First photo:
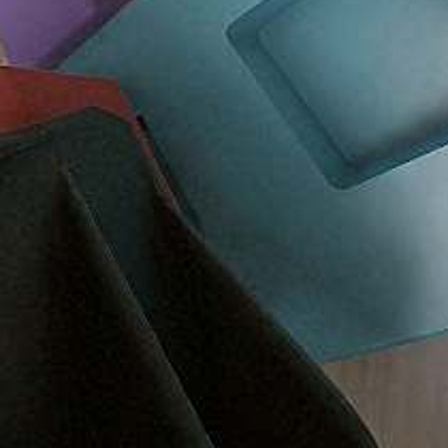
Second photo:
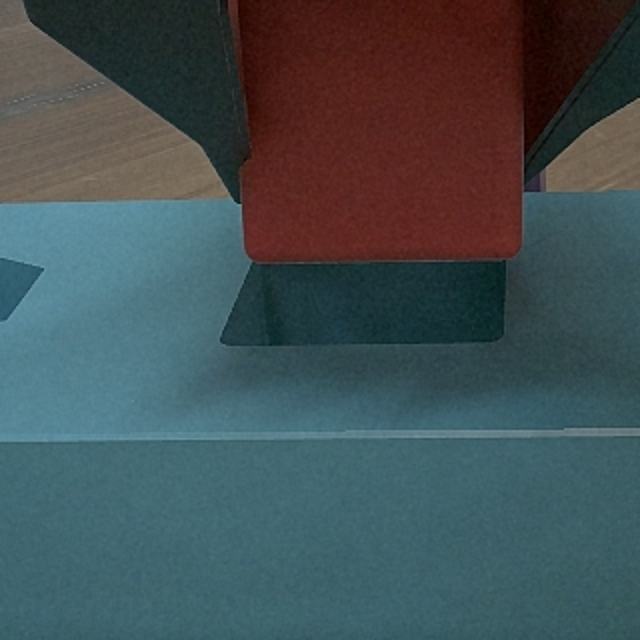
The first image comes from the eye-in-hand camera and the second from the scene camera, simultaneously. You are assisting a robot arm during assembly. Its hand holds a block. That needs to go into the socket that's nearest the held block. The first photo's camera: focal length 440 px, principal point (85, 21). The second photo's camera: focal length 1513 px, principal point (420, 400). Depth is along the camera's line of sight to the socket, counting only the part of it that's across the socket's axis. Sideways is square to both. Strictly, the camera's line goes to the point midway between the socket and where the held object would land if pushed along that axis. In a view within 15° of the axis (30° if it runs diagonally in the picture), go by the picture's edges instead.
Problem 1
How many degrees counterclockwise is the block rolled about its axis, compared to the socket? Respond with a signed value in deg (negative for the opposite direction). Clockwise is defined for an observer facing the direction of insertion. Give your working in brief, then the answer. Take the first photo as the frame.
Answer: Across its leading end, its midline runs from (72, 115) to (130, 256)
Matched to the socket, that would run from (74, 113) to (127, 257)
So it's rolled about 2° counterclockwise
Answer: 2
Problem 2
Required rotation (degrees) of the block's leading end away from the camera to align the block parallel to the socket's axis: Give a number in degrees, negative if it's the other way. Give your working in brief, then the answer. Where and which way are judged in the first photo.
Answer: Leading end at (98, 179)
10 mm back along its center line: (73, 182)
If it were straight, that would be at (75, 188)
The difference has a component of 0.1 px farther from the camera
At about 2.84 px/mm, that's 0.1 / 2.84 = 0.0 mm
Its rear end leans asin(0.0 / 10) = 0° that way
Answer: 0
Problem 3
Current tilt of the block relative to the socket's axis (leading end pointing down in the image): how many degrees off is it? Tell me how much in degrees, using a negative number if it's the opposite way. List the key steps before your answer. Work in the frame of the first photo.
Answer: Leading end at (98, 179)
10 mm back along its center line: (73, 182)
If it were straight, that would be at (75, 188)
The difference has a component of 5.9 px up in the image
At about 4.05 px/mm, that's 5.9 / 4.05 = 1.5 mm
Its rear end leans asin(1.5 / 10) = 9° that way, so its leading end points down in the image
Answer: 9
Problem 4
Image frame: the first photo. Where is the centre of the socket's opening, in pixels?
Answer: (116, 199)
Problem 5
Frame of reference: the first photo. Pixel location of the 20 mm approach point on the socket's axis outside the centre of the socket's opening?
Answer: (70, 220)
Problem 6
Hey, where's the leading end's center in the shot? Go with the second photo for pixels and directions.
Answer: (388, 234)
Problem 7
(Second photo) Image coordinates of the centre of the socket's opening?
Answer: (372, 287)
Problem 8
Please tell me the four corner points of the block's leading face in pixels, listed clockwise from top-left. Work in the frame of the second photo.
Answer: (276, 210), (512, 206), (521, 263), (244, 267)
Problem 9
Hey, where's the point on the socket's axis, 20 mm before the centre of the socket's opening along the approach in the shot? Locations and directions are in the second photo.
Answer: (364, 166)
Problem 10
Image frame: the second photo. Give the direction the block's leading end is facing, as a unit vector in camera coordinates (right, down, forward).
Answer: [0.02, 0.95, 0.32]
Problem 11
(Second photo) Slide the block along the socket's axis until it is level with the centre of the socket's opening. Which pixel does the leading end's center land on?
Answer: (391, 271)
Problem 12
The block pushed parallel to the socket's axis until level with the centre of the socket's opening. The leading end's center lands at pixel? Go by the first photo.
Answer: (112, 174)
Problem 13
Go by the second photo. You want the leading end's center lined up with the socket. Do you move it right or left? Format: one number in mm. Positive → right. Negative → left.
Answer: -3.2
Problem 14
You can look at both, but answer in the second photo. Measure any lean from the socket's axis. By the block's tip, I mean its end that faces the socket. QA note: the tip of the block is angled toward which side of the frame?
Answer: Left
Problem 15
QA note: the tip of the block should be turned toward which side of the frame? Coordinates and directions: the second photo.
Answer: Right
